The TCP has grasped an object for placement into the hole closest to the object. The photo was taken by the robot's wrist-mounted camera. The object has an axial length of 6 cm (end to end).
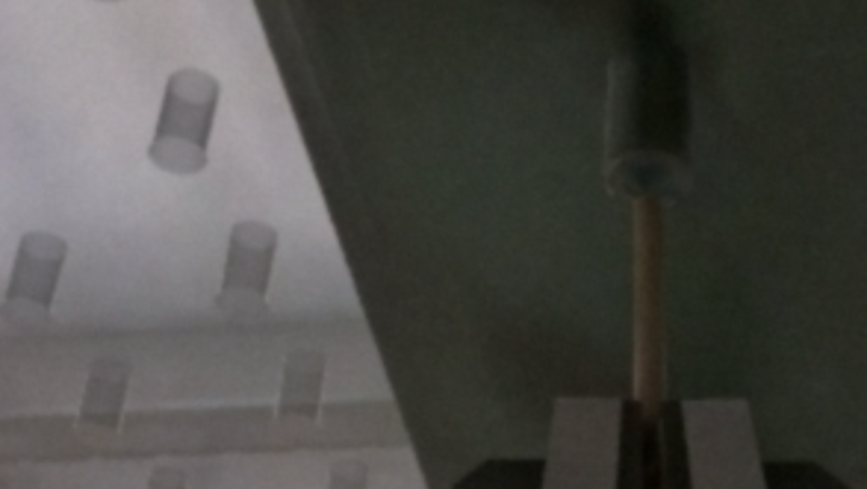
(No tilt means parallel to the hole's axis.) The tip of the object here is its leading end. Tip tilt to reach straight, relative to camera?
13° toward the camera.
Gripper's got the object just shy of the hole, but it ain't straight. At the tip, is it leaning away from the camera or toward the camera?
Away
